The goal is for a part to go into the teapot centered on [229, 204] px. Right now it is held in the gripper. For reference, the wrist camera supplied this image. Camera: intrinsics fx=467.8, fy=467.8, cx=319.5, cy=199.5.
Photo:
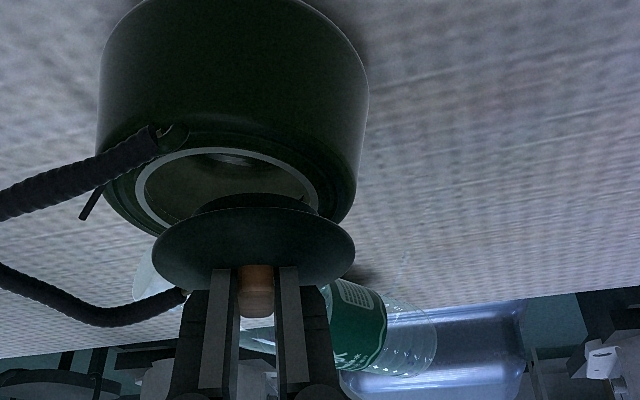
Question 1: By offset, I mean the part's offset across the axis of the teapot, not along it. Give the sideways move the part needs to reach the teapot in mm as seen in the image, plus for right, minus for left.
-9.3 mm
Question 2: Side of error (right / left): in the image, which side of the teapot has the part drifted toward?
Right
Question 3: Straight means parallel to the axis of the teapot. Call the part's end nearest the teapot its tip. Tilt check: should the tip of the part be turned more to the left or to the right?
right
